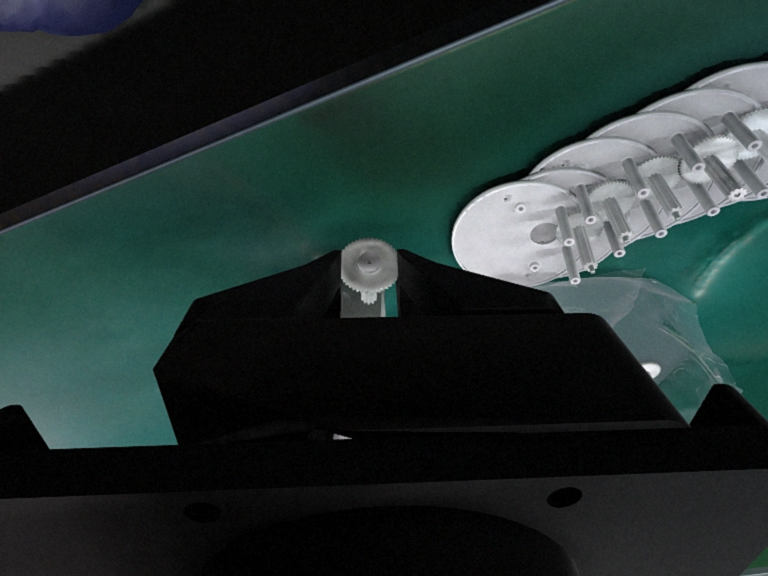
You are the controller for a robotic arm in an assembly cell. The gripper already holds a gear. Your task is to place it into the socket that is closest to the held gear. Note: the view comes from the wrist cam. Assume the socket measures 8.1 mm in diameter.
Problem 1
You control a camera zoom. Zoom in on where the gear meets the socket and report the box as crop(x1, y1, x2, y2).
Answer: crop(300, 230, 450, 380)
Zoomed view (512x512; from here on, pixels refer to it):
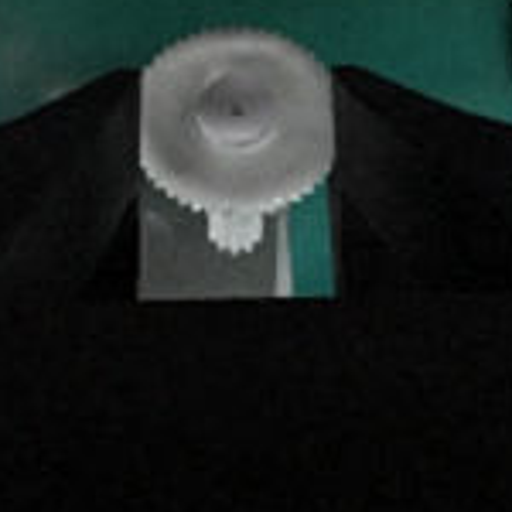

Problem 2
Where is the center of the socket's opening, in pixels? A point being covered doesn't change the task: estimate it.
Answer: (141, 239)

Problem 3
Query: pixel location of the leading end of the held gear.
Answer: (235, 231)

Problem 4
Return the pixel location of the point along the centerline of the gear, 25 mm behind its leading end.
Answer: (236, 119)

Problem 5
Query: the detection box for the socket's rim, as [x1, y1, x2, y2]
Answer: [109, 211, 173, 269]

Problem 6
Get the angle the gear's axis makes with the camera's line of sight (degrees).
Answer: 26°

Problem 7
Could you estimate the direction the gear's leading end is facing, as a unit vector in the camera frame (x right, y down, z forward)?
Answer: [-0.04, 0.46, 0.89]

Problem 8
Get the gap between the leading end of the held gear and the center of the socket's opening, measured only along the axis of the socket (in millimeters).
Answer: 17 mm

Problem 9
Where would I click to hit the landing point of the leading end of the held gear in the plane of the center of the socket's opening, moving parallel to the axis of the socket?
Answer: (246, 291)

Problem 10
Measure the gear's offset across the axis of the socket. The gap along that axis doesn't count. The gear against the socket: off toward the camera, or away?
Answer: toward the camera

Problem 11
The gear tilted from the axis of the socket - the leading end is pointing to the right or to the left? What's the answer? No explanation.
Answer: Left

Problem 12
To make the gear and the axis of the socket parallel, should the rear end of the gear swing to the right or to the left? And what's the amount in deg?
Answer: Left, 5°

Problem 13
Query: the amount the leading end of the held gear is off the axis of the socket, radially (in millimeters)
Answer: 15 mm
